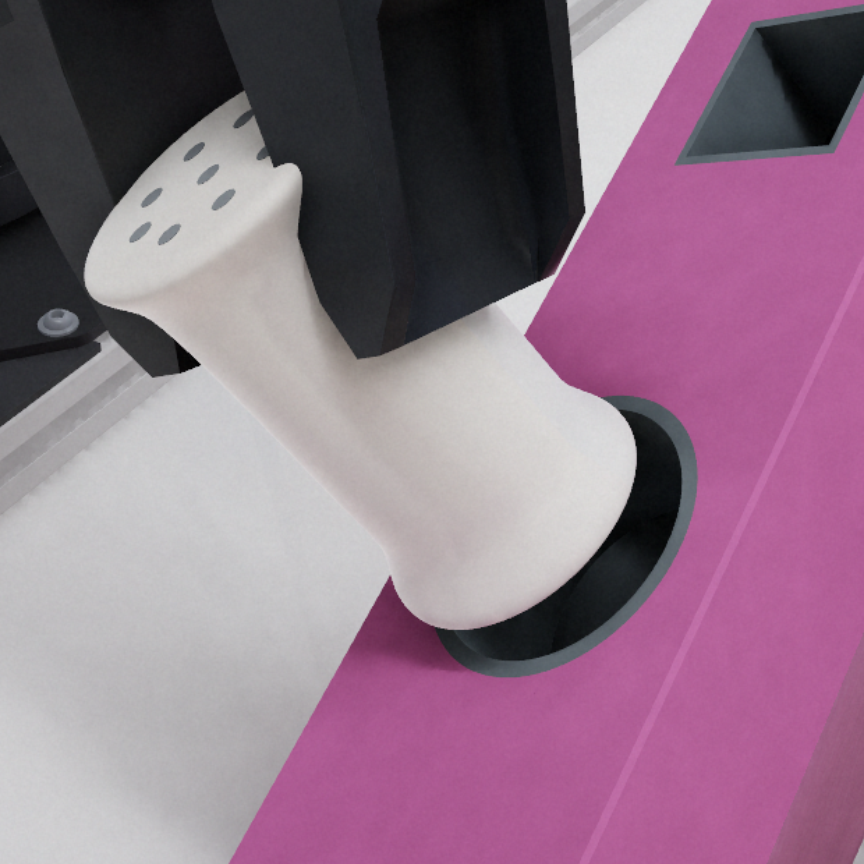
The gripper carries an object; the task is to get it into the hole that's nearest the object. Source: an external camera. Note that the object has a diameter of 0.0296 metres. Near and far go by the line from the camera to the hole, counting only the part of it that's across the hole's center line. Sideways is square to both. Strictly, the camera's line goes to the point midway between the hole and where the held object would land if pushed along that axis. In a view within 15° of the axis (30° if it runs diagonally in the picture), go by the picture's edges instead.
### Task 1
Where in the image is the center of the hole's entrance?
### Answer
x=558, y=529
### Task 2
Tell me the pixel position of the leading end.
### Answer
x=518, y=513
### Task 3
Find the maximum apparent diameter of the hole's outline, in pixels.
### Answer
292 px
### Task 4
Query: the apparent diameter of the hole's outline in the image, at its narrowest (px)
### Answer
184 px
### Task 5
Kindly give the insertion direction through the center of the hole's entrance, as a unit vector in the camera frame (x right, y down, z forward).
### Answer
[0.60, 0.60, 0.53]
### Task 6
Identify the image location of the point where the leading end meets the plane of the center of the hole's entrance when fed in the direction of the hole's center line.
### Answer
x=541, y=535
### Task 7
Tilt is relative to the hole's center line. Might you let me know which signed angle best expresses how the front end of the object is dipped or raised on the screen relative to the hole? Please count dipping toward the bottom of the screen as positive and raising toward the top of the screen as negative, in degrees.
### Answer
+5°
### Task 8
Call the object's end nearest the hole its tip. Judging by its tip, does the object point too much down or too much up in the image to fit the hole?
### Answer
down
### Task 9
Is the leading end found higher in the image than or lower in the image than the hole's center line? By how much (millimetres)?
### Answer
lower, 1.6 mm
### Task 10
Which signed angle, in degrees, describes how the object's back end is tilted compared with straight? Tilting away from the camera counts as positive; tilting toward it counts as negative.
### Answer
+3°
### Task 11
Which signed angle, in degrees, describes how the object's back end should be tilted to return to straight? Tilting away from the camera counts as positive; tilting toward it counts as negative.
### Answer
-3°
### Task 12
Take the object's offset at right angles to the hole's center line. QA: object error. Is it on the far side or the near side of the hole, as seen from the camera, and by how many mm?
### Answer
Far side, 1.4 mm
